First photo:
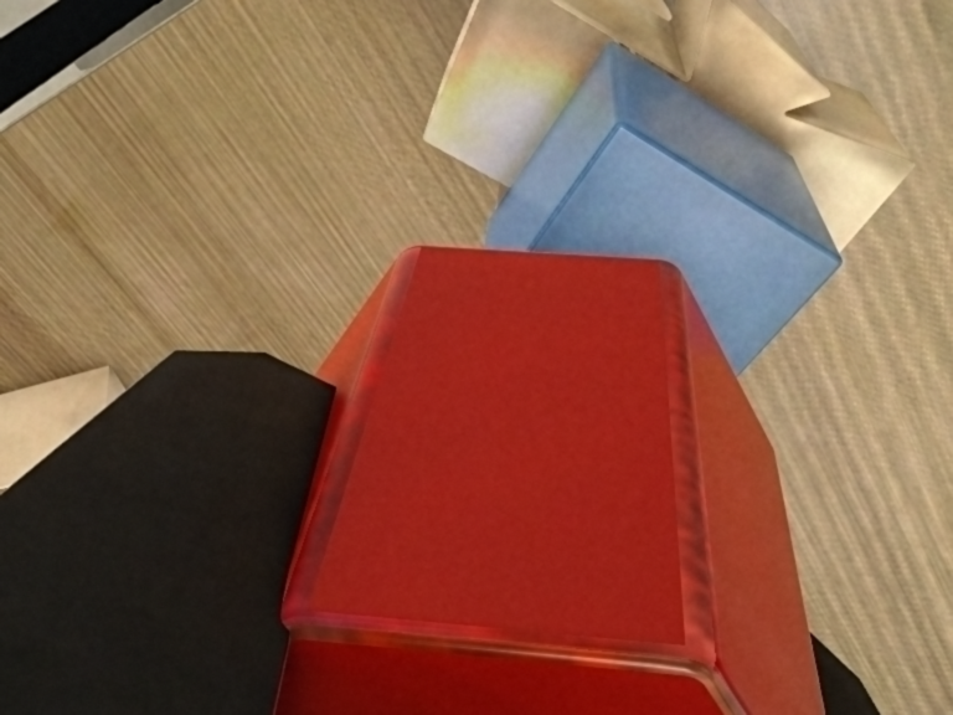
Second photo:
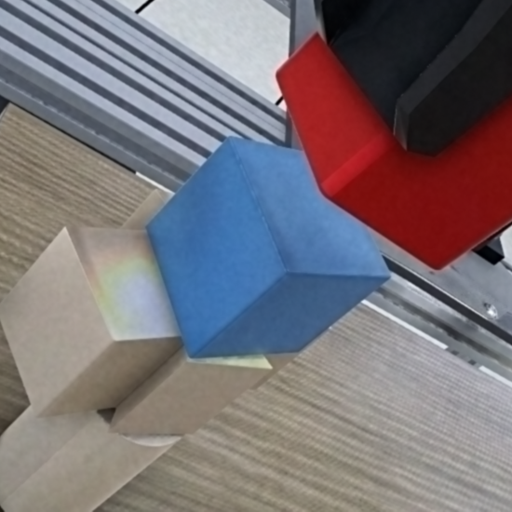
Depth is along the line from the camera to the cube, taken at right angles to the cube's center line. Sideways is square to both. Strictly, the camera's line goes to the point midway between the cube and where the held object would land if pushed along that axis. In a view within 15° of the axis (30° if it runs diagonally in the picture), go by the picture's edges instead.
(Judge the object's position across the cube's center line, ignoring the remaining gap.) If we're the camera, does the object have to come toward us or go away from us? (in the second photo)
away from us
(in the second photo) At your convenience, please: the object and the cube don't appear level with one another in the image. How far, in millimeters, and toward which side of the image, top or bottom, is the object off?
Toward the bottom, 1 mm
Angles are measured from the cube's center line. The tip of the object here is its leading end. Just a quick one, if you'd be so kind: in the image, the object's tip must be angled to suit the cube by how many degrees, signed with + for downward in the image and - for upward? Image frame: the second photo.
+3°
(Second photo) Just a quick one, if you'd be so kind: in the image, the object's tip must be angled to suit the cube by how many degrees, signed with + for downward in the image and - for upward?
+3°
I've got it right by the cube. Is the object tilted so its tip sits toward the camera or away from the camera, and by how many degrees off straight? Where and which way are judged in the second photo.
Tip away from the camera, 2°
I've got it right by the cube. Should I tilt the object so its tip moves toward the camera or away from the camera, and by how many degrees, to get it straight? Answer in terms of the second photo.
Tip toward the camera, 2°
